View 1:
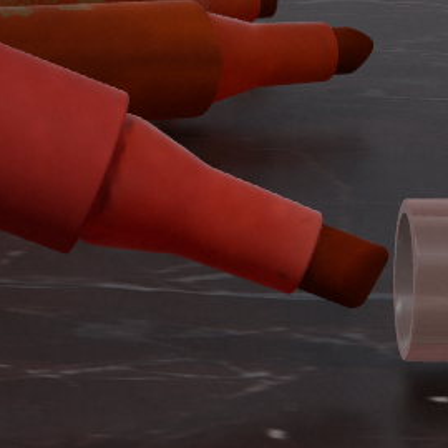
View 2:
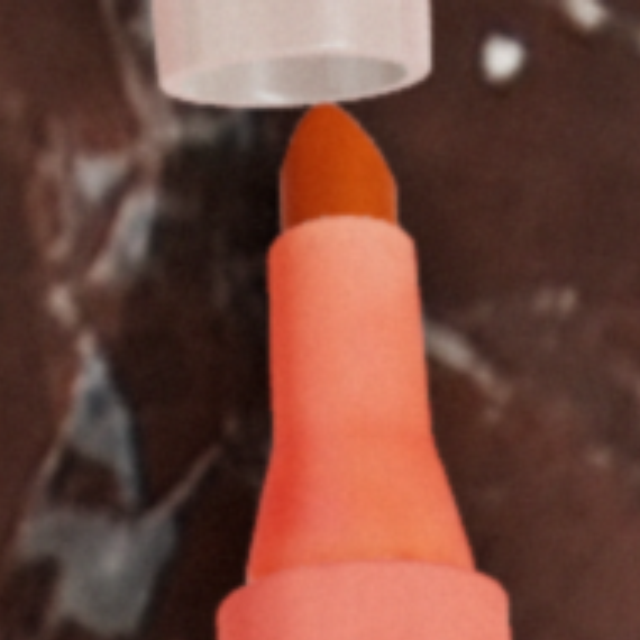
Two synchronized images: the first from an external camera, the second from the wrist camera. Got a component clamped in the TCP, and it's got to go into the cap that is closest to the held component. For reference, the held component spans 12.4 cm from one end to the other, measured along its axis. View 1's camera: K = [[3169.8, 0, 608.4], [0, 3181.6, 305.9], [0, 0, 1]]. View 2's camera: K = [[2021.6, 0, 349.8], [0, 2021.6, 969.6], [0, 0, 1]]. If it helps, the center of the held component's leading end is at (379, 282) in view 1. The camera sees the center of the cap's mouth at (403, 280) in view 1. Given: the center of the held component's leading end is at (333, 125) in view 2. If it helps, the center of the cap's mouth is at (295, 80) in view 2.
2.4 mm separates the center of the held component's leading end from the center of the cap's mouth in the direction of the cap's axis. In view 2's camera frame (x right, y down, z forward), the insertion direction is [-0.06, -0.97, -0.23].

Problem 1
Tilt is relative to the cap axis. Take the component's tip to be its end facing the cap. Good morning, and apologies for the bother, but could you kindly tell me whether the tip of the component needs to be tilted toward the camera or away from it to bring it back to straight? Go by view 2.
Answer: Toward

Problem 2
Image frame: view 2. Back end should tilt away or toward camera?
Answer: away

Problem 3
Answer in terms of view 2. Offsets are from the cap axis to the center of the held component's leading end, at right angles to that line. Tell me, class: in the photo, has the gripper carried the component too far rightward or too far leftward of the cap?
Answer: It has carried it too far rightward.

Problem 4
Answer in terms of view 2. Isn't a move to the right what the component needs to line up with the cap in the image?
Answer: No

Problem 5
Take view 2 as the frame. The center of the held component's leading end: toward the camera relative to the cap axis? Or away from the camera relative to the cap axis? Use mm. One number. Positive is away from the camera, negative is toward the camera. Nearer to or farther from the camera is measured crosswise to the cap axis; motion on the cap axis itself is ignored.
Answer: -0.2
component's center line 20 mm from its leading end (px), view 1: (166, 199)
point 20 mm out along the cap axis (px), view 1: (175, 279)
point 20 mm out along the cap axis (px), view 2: (319, 472)
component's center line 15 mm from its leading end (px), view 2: (349, 396)
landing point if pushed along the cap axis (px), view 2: (330, 77)
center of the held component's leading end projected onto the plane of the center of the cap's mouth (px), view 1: (406, 282)

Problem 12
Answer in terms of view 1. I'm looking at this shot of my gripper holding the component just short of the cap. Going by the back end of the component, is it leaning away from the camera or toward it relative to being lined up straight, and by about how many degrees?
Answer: Toward the camera, 4°

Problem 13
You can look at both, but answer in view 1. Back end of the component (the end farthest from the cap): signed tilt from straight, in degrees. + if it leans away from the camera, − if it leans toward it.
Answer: -4°
